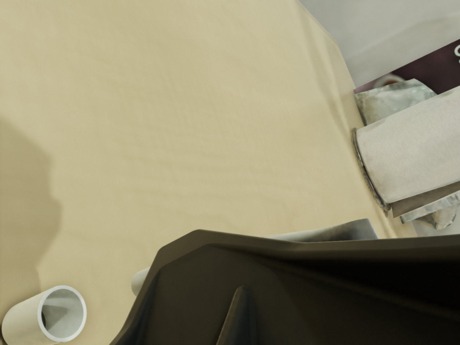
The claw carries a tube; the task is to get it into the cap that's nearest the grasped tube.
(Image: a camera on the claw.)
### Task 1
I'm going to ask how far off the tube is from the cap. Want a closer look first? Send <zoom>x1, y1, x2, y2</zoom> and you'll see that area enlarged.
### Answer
<zoom>0, 155, 190, 345</zoom>
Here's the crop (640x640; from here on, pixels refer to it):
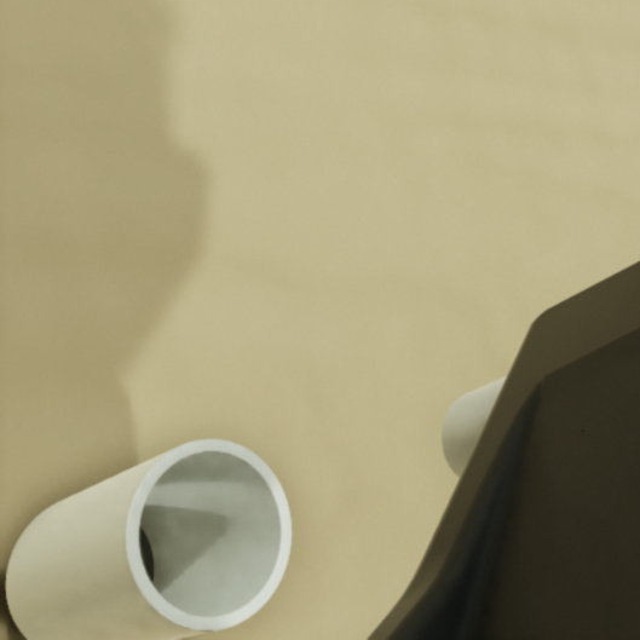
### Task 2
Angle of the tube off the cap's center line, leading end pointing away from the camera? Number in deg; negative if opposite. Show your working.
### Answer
Leading end at (469, 437)
10 mm back along its center line: (565, 426)
If it were straight, that would be at (562, 407)
The difference has a component of 1.9 px closer to the camera
At about 8.9 px/mm, that's 1.9 / 8.9 = 0.2 mm
Its rear end leans asin(0.2 / 10) = 1° that way, so its leading end points farther from the camera
Answer: 1
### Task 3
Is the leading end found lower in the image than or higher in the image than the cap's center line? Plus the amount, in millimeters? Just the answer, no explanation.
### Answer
Higher, 0.8 mm
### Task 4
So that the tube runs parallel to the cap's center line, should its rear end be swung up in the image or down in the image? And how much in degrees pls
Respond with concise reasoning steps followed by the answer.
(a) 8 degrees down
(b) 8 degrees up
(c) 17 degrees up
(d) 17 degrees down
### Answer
Leading end at (469, 437)
10 mm back along its center line: (565, 426)
If it were straight, that would be at (562, 407)
The difference has a component of 18.9 px down in the image
At about 13.58 px/mm, that's 18.9 / 13.58 = 1.4 mm
Its rear end leans asin(1.4 / 10) = 8° that way, so its leading end points up in the image
Answer: b
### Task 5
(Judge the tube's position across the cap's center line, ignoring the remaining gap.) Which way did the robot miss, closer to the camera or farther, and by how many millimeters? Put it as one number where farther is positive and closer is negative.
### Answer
+7.6 mm
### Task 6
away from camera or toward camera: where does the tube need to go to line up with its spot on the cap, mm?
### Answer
toward camera, 7.6 mm
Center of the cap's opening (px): (213, 532)
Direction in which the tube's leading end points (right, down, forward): [-0.83, 0.23, 0.50]
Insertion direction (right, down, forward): [-0.81, 0.36, 0.46]
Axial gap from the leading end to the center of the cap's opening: 22.2 mm
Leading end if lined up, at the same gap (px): (399, 472)
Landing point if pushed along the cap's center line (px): (287, 497)
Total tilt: 8 degrees
